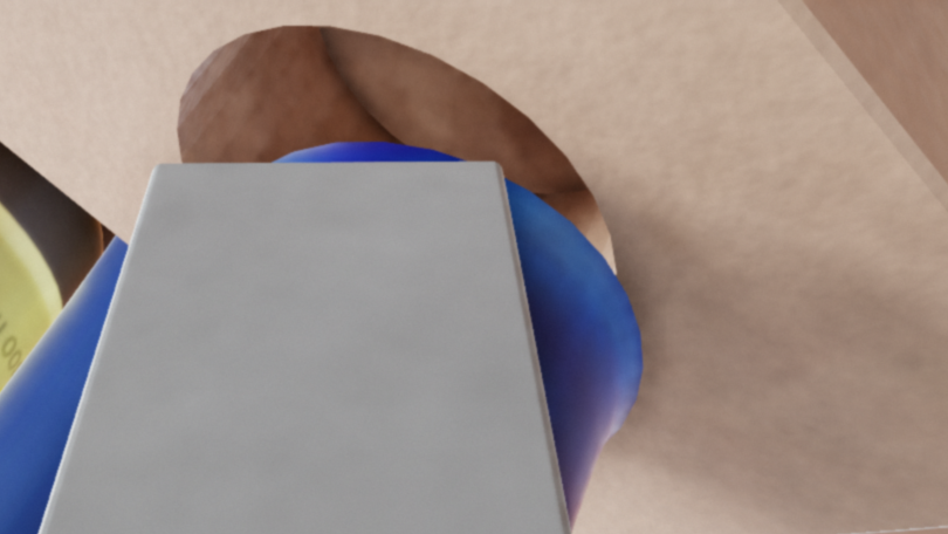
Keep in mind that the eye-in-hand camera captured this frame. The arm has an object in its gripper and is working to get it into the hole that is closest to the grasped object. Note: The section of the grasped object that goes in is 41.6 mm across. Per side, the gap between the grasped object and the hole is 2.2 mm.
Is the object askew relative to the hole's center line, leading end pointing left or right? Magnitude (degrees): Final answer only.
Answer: 2 degrees left

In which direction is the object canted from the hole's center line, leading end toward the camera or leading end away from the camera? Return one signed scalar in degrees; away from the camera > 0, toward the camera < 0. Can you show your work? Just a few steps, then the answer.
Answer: If it were straight, the object would be seen about 58° from end-on
It's seen about 48° from end-on
Its rear end leans 58 - 48 = 10° toward the camera, so its leading end points away from the camera
Answer: 10
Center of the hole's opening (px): [384, 227]
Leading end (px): [412, 335]
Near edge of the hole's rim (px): [461, 69]
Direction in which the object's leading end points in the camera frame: [0.32, -0.67, 0.67]
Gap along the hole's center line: 9.8 mm
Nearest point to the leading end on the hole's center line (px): [341, 301]
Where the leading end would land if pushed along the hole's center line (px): [452, 259]
